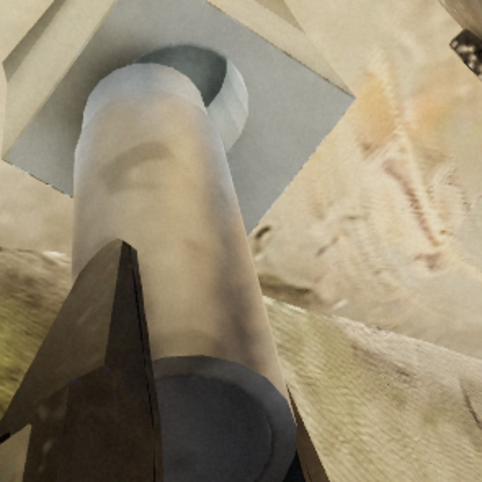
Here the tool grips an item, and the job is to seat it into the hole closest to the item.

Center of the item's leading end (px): [144, 118]
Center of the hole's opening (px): [178, 109]
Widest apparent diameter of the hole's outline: 141 px
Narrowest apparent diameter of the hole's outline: 127 px
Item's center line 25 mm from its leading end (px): [152, 190]
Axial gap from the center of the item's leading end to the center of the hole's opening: 2.8 mm
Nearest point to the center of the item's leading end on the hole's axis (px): [180, 115]
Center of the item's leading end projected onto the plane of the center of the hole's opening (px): [143, 112]
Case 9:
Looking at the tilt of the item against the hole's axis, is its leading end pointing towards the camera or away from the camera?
Towards
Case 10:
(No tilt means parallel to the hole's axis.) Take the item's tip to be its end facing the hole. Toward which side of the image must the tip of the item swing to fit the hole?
Left
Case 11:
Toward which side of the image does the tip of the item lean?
Right
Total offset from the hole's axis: 7.1 mm
